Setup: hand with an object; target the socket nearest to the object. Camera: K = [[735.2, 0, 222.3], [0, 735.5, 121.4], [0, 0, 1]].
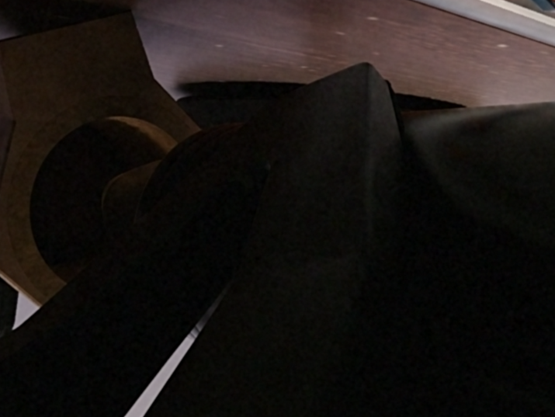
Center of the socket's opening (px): (119, 206)
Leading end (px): (137, 213)
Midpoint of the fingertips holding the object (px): (410, 205)
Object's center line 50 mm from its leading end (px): (285, 243)
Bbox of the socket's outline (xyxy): [29, 116, 199, 295]
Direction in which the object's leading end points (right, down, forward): [-0.49, 0.03, 0.87]
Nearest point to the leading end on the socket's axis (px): (125, 207)
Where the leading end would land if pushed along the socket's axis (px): (130, 211)
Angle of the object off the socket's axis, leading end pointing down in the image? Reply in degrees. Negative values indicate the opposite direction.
1
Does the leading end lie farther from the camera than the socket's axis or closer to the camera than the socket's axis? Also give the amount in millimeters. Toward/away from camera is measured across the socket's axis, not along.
Farther, 2.6 mm
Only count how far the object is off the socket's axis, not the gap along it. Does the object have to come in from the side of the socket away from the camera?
Yes
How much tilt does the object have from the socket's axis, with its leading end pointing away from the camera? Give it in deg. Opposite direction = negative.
0
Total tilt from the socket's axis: 1°
